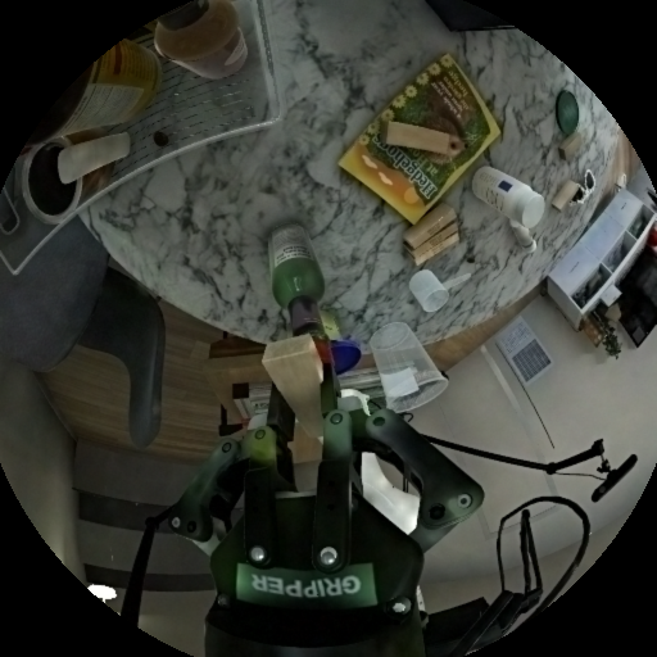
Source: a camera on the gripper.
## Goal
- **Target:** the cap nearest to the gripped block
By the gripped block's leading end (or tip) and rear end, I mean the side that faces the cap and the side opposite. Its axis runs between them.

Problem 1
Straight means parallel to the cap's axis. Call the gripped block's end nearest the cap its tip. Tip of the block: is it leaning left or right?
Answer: Right.

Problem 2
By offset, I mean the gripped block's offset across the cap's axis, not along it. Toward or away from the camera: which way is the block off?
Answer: Toward the camera

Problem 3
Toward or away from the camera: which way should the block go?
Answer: Away from the camera

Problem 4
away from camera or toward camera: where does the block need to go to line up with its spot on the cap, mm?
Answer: away from camera, 4.7 mm

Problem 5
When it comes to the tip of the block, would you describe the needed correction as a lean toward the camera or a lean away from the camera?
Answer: Toward

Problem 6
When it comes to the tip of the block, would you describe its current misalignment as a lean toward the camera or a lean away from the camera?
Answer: Away

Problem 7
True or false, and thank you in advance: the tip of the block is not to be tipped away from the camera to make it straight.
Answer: True

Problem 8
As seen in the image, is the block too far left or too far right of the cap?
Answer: Too far left
